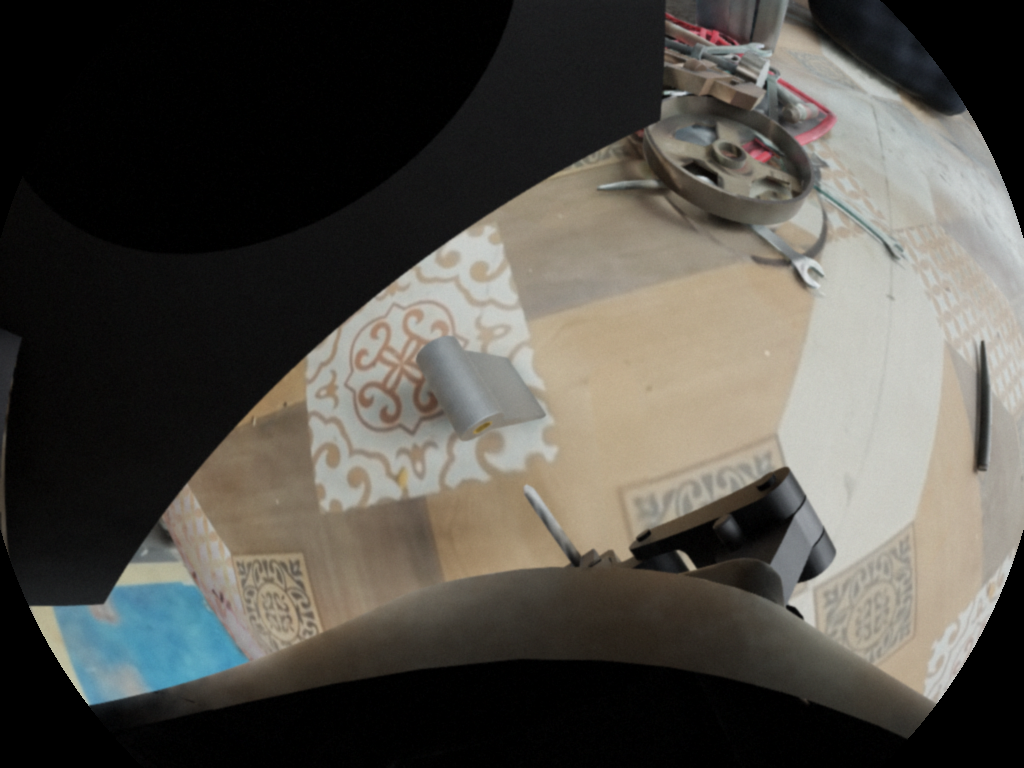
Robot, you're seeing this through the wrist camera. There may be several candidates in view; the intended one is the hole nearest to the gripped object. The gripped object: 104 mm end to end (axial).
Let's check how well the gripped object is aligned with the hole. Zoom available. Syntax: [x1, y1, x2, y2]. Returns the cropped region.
[440, 390, 610, 560]
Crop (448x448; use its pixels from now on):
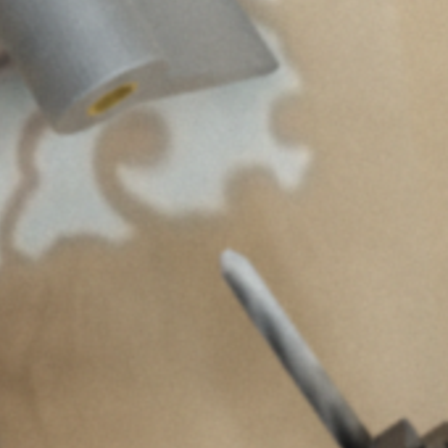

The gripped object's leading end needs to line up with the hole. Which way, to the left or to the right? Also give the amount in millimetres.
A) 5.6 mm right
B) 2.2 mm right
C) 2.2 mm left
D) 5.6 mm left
C

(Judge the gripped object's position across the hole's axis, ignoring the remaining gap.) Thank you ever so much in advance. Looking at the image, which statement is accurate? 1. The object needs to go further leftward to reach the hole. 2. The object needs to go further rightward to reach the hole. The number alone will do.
1

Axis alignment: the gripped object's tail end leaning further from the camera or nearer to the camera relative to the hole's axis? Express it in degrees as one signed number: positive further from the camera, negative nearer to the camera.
3

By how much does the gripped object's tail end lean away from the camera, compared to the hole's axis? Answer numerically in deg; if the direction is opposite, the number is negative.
3

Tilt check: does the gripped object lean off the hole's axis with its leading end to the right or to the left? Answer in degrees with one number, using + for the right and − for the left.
-2

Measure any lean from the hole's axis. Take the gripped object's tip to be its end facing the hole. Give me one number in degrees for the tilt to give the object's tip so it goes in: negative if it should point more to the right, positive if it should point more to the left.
-2°

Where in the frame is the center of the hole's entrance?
(112, 99)

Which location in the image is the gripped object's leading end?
(223, 252)

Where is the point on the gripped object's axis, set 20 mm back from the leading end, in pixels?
(291, 349)

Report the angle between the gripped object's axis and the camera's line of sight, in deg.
89

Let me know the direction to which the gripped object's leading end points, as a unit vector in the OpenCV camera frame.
[-0.55, -0.79, 0.26]

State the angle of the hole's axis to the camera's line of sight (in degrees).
75

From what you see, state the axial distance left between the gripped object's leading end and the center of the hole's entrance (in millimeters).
32.7

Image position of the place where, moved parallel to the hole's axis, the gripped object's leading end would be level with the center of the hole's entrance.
(122, 91)

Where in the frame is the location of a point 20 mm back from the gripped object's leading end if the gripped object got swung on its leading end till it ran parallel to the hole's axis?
(288, 352)

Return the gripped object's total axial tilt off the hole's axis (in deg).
3
